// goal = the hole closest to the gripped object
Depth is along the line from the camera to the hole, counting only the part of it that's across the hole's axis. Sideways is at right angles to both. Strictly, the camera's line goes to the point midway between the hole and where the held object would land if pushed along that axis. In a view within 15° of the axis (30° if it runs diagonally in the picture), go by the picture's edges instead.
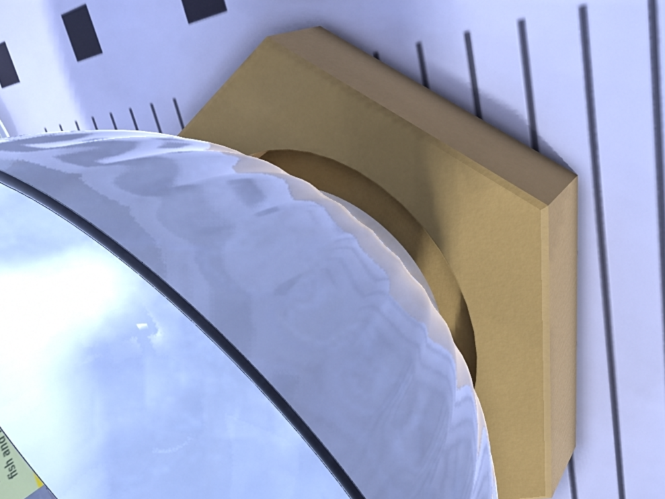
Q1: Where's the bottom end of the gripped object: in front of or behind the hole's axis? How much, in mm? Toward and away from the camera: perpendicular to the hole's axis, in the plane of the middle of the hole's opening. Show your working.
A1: Leading end at (330, 298), hole at (314, 317)
Gap along the axis ≈ 6.2 mm
Pushed straight in, it lands at (346, 286)
Its miss has a component of 44.4 px toward the viewer
Scale that way ≈ 2.93 px/mm
Offset = 44.4 / 2.93 = 15.2 mm
Final answer: In front, 15.2 mm
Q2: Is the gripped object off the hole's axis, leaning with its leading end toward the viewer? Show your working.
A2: Leading end at (330, 298)
50 mm back along its center line: (157, 466)
If it were straight, that would be at (149, 436)
The difference has a component of 14.6 px away from the viewer
At about 2.61 px/mm, that's 14.6 / 2.61 = 5.6 mm
Its tail end leans asin(5.6 / 50) = 6° that way, so its leading end points toward the viewer
Final answer: Yes
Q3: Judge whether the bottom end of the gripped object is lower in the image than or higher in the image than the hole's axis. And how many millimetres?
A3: Higher, 1.3 mm
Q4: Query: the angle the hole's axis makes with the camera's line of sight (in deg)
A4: 49°
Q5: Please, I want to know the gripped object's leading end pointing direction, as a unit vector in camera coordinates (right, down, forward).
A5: [0.57, -0.51, 0.64]
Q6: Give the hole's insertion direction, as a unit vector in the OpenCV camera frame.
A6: [0.57, -0.39, 0.72]
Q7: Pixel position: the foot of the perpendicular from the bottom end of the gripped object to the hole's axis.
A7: (299, 329)
